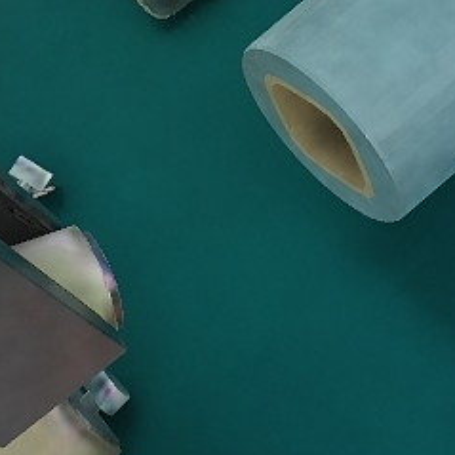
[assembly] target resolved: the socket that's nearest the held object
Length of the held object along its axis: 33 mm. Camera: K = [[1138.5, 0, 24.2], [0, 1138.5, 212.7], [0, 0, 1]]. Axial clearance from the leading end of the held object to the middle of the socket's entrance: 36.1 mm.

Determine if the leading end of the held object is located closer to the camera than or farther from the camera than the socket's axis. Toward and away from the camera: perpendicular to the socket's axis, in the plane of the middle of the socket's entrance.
Farther

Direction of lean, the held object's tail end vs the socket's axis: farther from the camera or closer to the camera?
Closer

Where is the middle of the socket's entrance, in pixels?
[318, 136]

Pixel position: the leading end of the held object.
[107, 278]

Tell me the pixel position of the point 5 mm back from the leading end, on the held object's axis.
[75, 290]

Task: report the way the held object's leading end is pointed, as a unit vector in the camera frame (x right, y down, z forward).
[0.94, -0.34, 0.09]

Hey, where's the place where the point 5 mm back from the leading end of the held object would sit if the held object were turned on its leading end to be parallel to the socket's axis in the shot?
[81, 300]

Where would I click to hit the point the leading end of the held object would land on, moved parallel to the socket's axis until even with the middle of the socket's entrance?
[292, 121]

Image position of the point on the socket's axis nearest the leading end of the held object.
[127, 298]
